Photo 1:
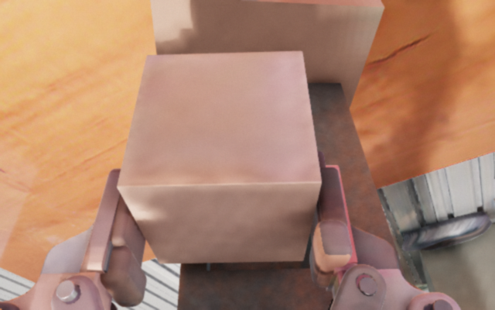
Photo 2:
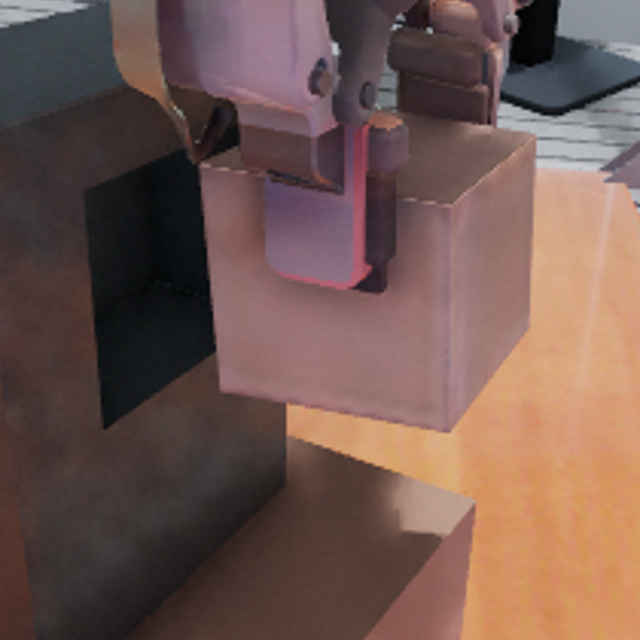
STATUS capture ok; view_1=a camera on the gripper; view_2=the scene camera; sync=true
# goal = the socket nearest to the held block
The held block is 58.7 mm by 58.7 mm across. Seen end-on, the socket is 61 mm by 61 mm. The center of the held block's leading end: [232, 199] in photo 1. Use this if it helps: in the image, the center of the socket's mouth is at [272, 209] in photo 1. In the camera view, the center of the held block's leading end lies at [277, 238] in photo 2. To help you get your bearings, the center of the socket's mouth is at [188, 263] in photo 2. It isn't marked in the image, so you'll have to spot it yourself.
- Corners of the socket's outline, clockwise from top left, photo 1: [209, 161], [323, 160], [349, 267], [206, 270]
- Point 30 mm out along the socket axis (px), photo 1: [278, 168]
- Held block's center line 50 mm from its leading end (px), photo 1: [223, 126]
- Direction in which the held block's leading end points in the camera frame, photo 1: [0.03, 0.60, 0.80]
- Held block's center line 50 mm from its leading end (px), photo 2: [463, 270]
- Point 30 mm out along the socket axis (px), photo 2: [300, 297]
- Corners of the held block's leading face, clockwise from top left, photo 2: [197, 163], [329, 100], [337, 295], [219, 392]
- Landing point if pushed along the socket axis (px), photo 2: [239, 227]
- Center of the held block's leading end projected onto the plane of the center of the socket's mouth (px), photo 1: [231, 213]
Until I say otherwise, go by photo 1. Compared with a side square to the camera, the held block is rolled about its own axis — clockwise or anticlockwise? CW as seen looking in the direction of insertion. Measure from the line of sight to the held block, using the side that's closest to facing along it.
Clockwise
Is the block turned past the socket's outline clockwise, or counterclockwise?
clockwise
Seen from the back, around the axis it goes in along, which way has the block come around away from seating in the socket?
Clockwise
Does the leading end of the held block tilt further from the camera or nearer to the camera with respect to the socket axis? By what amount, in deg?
Further, 6°
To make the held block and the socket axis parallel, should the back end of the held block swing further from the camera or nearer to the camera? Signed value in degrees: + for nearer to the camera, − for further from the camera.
-6
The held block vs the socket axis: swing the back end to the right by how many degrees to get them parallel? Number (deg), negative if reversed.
3
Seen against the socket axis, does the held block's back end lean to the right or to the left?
Left
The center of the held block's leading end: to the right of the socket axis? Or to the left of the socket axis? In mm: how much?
Left, 19.0 mm
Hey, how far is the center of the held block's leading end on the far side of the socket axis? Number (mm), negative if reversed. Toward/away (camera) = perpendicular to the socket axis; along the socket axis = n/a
-4.5
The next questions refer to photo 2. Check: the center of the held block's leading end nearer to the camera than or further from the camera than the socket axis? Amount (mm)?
Further, 15.1 mm
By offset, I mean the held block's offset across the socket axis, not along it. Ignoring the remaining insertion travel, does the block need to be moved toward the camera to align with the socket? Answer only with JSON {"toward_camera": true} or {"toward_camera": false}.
{"toward_camera": true}
